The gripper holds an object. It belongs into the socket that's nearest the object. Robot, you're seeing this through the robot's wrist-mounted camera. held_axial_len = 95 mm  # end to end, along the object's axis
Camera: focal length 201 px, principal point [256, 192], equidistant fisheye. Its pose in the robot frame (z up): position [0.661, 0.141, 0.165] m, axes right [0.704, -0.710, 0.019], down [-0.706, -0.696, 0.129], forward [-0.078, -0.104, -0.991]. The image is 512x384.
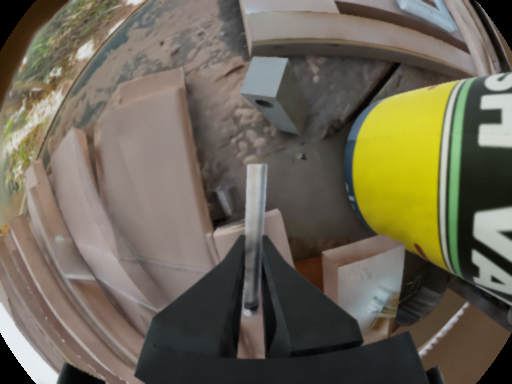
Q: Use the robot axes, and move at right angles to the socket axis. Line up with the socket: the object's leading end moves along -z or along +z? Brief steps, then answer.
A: Move right ≈ -6.2 mm, along [0.47, -0.89, -0.01]
Move to the far side ≈ 12.1 mm, along [0.00, 0.01, -1.00]
z: -6.2 × -0.01 + 12.1 × -1.0 = -12.0 mm
So: -z
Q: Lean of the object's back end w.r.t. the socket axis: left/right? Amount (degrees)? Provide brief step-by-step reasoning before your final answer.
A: Leading end at [257, 163]
50 mm back along its center line: [253, 252]
If it were straight, that would be at [231, 248]
The difference has a component of 22.2 px right
At about 1.74 px/mm, that's 22.2 / 1.74 = 12.8 mm
Its back end leans asin(12.8 / 50) = 15° that way, so its leading end points left
So: right, 15 deg
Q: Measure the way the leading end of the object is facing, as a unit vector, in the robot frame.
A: [0.74, 0.68, -0.01]
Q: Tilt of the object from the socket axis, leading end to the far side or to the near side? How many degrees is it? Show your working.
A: If it were straight, the object would be seen about 89° from end-on
It's seen about 88° from end-on
Its back end leans 89 - 88 = 1° to the near side, so its leading end points to the far side
So: far side, 1 deg
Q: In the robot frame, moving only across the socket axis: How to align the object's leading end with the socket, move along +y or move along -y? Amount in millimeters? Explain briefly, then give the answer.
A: Move right ≈ -6.2 mm, along [0.47, -0.89, -0.01]
Move to the far side ≈ 12.1 mm, along [0.00, 0.01, -1.00]
y: -6.2 × -0.89 + 12.1 × 0.01 = 5.6 mm
So: +y, 5.6 mm
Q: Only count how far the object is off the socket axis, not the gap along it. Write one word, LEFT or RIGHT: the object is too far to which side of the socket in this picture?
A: RIGHT
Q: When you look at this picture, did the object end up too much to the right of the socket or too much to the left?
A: right
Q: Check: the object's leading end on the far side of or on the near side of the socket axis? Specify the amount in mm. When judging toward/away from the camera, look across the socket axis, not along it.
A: near side, 12.1 mm
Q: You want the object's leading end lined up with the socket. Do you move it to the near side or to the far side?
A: far side
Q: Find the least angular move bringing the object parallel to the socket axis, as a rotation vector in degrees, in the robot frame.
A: [0, -1, -15]
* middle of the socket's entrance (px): [264, 104]
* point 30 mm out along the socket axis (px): [249, 150]
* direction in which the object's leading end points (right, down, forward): [0.04, -0.99, -0.11]
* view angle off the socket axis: 72 deg
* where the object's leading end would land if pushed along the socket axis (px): [276, 100]
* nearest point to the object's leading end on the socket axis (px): [246, 160]
